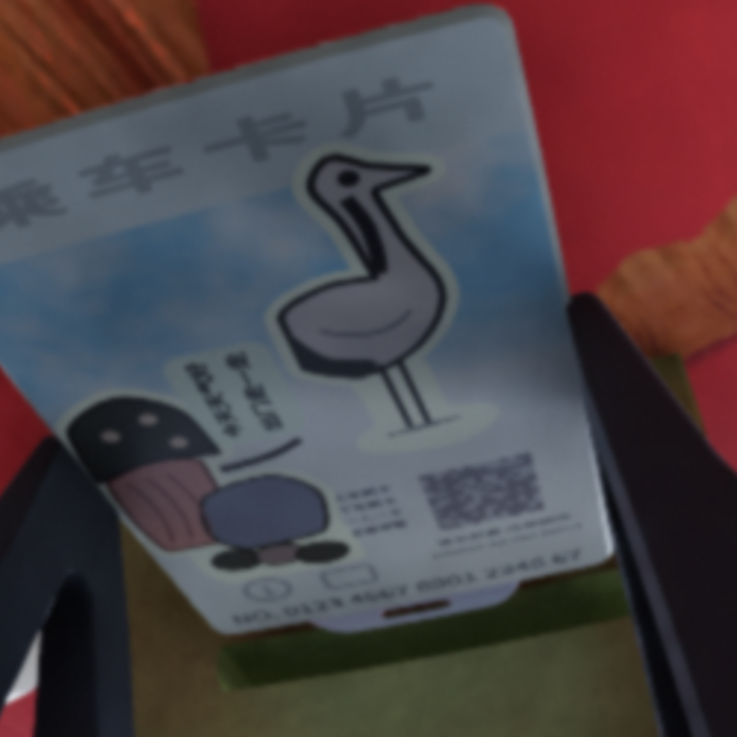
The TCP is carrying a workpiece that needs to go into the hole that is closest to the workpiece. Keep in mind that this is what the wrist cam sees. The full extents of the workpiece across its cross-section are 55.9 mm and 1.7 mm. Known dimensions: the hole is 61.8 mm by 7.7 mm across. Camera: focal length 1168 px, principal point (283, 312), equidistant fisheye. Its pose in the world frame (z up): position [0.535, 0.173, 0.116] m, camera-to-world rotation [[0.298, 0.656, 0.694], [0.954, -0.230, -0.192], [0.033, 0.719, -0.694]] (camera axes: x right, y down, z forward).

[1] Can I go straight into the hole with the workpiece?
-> No. Shift the workpiece 2.4 mm towards the camera. Then slide it straight in.
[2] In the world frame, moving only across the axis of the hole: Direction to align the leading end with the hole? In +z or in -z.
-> +z
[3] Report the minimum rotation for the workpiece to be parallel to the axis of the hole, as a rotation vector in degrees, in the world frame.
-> [0, -2, 0]
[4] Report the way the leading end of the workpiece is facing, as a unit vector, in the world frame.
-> [1.00, 0.01, -0.03]
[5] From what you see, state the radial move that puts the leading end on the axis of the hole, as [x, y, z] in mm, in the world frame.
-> [0.0, 0.3, 2.4]
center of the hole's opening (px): (425, 633)
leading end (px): (421, 617)
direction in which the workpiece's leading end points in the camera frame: [0.30, 0.63, 0.71]
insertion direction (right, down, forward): [0.30, 0.66, 0.69]
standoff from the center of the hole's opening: 0.3 mm
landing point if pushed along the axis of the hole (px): (422, 618)
